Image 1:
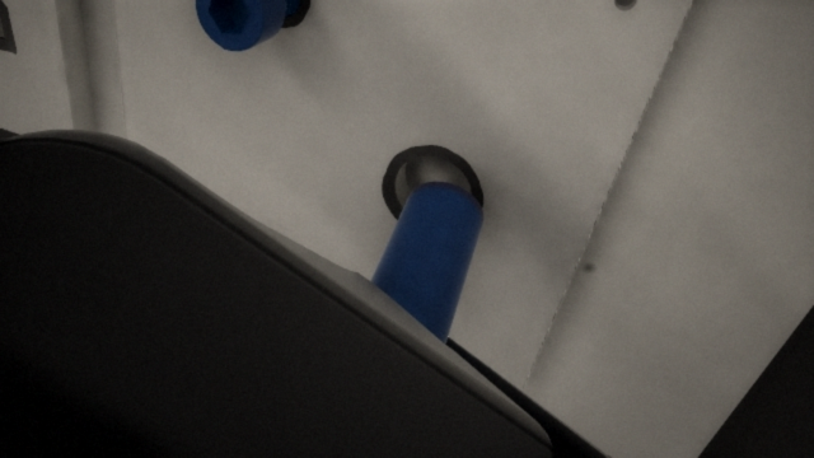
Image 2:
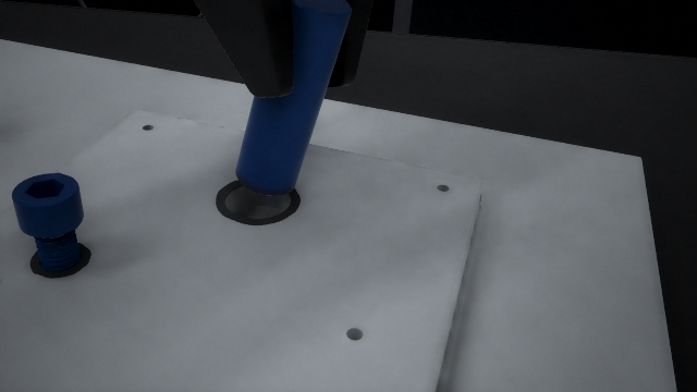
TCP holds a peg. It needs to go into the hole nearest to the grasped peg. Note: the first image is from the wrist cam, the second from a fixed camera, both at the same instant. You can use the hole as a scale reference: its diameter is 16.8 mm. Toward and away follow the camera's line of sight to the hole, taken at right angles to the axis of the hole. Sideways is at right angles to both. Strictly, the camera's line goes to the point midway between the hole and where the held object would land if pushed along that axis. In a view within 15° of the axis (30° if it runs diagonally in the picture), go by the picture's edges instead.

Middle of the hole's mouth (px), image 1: (432, 193)
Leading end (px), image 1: (445, 210)
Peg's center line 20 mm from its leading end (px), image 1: (417, 283)
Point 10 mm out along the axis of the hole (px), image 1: (418, 215)
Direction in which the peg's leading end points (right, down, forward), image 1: [0.30, -0.69, 0.66]
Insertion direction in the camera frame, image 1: [0.31, -0.49, 0.82]
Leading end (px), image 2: (265, 177)
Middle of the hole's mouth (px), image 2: (258, 199)
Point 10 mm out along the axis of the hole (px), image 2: (257, 166)
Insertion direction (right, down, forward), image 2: [-0.06, 0.83, 0.56]
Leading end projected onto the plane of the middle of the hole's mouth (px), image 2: (265, 191)
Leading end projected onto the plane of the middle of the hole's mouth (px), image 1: (450, 201)

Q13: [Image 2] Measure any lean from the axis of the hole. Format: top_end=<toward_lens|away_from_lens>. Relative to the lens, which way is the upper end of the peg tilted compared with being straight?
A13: top_end=toward_lens

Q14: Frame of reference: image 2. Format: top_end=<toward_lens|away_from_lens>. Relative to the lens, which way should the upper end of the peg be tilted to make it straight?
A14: top_end=away_from_lens

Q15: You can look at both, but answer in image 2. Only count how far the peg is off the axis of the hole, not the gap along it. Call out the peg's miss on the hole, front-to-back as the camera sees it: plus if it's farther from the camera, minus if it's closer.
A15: +4 mm

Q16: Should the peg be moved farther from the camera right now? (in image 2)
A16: No

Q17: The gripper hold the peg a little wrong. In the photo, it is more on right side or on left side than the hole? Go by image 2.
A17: Right side

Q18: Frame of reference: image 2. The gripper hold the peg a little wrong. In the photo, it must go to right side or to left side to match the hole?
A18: Left side
